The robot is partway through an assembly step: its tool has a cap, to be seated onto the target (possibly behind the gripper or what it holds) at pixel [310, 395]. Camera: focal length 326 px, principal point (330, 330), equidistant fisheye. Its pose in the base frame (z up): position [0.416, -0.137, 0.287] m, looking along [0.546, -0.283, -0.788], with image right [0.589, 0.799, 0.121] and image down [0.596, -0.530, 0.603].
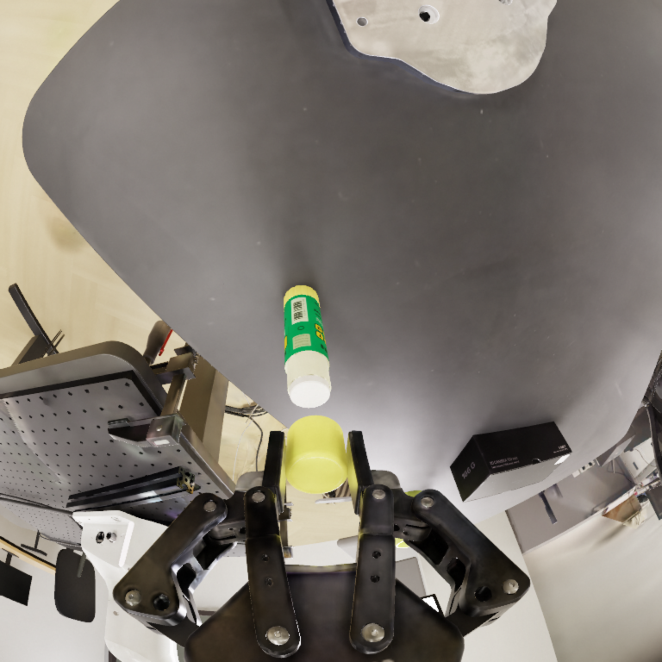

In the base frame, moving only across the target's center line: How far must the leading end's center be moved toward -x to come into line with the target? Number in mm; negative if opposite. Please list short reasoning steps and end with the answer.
Move to the right ≈ -0.3 mm, along [0.57, 0.82, 0.00]
Move away from the viewer ≈ -1.6 mm, along [0.82, -0.57, 0.00]
x: -0.3 × 0.57 + -1.6 × 0.82 = -1.5 mm
Answer: +1.5
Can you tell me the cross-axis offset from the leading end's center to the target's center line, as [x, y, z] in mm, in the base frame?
[-1.5, 0.6, 0.0]
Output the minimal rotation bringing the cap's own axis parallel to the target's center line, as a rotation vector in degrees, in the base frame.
[7, 15, 0]
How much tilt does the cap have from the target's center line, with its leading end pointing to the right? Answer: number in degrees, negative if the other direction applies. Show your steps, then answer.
Leading end at (315, 437)
20 mm back along its center line: (316, 462)
If it were straight, that would be at (318, 468)
The difference has a component of 1.8 px to the left
At about 1.98 px/mm, that's 1.8 / 1.98 = 0.9 mm
Its tail end leans asin(0.9 / 20) = 3° that way, so its leading end points to the right
Answer: +3
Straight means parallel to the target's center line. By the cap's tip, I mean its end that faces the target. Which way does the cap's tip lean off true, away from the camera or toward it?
Away
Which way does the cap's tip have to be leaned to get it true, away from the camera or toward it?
Toward
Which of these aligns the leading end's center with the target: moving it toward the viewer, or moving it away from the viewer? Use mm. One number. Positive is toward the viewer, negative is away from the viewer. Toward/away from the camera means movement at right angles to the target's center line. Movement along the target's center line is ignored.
+1.6
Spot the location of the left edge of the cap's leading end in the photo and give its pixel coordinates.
(287, 439)
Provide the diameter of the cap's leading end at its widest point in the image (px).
56
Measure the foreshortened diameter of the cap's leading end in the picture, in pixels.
42
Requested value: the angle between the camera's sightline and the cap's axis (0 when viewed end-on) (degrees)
40
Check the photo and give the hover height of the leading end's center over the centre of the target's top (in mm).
29.9
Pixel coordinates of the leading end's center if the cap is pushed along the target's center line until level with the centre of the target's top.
(310, 397)
